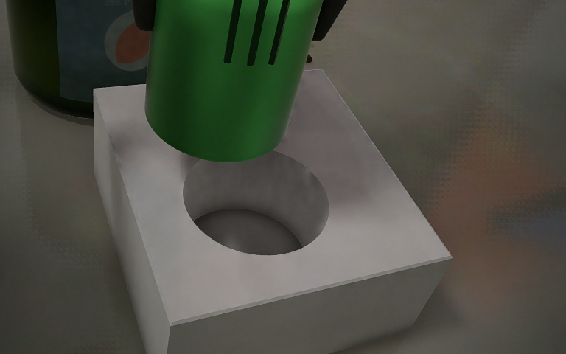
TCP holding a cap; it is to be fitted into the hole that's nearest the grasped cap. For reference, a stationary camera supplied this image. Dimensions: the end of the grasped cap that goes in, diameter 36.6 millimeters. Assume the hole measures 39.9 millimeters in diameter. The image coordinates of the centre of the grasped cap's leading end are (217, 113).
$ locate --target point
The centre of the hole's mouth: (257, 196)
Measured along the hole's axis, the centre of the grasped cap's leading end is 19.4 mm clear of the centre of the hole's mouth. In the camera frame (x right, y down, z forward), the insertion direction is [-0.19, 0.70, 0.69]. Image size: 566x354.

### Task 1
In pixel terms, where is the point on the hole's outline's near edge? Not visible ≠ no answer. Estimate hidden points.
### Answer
(248, 253)
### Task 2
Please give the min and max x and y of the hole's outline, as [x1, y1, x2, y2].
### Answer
[182, 146, 329, 255]
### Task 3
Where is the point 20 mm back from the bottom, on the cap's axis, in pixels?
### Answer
(228, 48)
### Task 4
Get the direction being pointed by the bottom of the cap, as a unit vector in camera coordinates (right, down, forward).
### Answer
[-0.20, 0.70, 0.69]
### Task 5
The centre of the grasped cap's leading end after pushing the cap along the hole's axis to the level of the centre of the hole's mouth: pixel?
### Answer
(208, 167)
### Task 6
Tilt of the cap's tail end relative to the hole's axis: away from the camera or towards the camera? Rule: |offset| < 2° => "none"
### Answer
none
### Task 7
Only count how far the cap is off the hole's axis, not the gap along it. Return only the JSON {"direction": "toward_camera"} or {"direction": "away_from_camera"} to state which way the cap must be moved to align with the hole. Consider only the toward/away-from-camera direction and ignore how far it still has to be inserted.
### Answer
{"direction": "toward_camera"}
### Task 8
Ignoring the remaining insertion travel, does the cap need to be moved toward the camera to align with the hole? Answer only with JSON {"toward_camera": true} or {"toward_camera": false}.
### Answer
{"toward_camera": true}
